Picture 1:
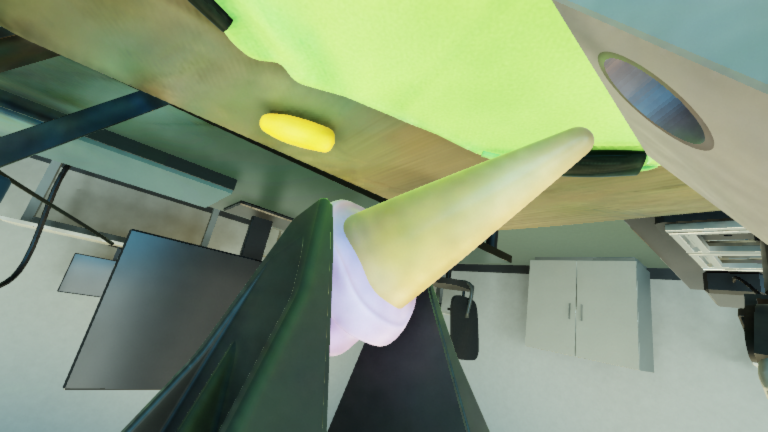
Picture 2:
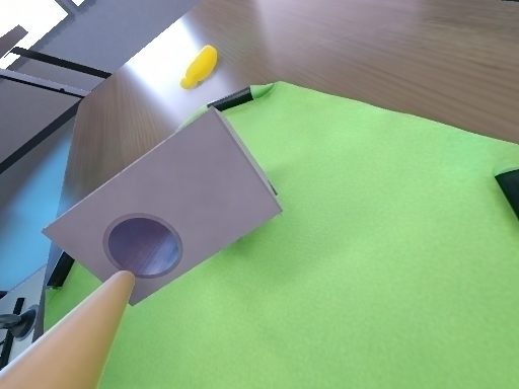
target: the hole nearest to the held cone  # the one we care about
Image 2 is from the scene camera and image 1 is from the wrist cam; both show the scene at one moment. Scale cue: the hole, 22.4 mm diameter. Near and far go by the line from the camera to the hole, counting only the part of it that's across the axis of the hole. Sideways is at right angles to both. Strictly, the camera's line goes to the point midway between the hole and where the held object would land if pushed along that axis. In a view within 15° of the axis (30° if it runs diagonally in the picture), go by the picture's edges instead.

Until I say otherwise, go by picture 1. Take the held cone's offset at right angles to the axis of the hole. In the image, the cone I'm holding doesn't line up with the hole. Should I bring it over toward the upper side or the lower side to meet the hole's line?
lower
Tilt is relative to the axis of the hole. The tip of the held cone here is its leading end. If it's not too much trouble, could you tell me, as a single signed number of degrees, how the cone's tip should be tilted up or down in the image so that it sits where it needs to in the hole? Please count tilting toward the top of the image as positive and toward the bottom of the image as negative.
+10°
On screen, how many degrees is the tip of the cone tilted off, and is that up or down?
10°, down
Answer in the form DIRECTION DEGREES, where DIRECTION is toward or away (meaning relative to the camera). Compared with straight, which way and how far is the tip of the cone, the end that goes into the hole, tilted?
away 5
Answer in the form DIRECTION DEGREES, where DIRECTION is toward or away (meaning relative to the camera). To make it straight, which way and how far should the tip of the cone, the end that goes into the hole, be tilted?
toward 5
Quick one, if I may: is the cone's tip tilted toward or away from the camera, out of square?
Away
